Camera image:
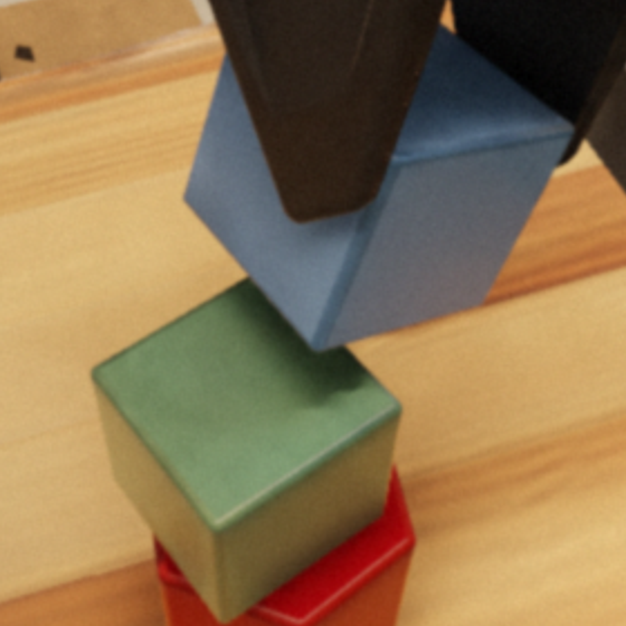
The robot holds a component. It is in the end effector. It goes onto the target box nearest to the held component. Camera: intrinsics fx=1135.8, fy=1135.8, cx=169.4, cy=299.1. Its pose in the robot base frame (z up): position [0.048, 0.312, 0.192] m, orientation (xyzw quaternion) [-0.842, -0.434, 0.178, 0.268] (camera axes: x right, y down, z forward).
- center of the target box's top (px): (242, 385)
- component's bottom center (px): (330, 254)
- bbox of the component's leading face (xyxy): [177, 171, 485, 357]
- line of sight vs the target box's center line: 33 degrees
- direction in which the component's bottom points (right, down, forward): [-0.22, 0.74, 0.63]
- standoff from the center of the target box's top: 6.7 mm
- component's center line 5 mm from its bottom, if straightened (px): (331, 228)
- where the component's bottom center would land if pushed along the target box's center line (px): (327, 285)
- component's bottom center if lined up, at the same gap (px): (242, 355)

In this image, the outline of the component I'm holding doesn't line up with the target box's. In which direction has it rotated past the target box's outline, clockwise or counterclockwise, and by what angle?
Clockwise, 4°.

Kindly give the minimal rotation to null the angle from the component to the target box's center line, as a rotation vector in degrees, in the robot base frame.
[21, 1, 0]

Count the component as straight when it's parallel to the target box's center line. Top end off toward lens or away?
away

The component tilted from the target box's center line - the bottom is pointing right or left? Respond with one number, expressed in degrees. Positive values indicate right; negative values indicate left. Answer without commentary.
-15

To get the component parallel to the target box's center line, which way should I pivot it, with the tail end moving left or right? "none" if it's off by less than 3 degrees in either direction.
left

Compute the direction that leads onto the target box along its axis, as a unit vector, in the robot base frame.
[0.00, 0.00, -1.00]

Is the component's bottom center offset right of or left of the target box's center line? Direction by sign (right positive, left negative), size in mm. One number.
10.6

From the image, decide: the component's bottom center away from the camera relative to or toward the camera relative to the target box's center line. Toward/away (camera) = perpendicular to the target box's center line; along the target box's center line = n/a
away

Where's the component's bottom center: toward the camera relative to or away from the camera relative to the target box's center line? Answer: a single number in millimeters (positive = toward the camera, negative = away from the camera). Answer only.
-16.3
